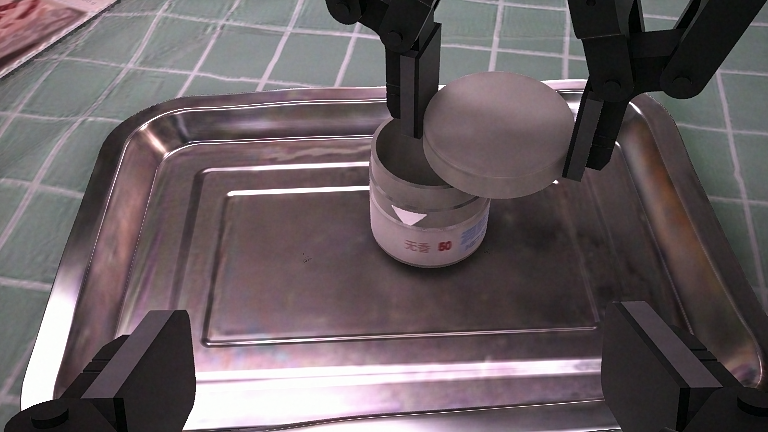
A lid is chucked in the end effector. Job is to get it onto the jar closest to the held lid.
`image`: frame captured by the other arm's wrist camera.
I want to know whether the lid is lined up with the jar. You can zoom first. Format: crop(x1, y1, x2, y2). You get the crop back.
crop(310, 0, 680, 370)
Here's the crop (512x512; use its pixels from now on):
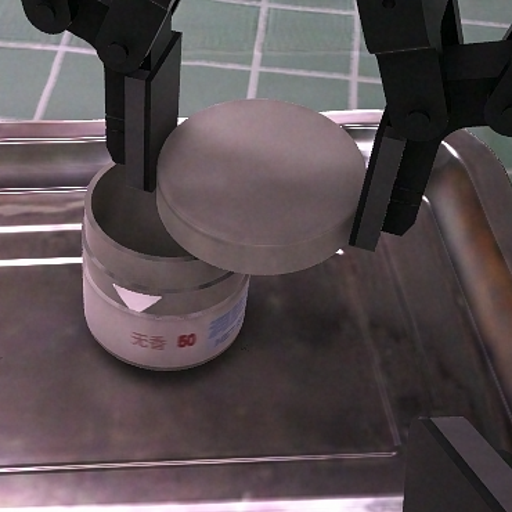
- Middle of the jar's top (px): (169, 201)
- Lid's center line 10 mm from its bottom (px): (260, 170)
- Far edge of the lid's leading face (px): (261, 129)
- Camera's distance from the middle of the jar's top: 26.7 cm
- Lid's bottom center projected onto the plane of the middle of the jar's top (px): (255, 210)
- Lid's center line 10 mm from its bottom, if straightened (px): (261, 168)
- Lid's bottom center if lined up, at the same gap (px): (169, 188)
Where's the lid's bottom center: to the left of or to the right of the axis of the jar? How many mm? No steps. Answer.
Right, 23.3 mm
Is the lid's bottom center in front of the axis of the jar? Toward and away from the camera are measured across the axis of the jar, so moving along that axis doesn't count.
Yes
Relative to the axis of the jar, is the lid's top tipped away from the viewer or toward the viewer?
Toward
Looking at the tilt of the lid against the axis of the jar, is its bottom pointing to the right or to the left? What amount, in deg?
Right, 1°
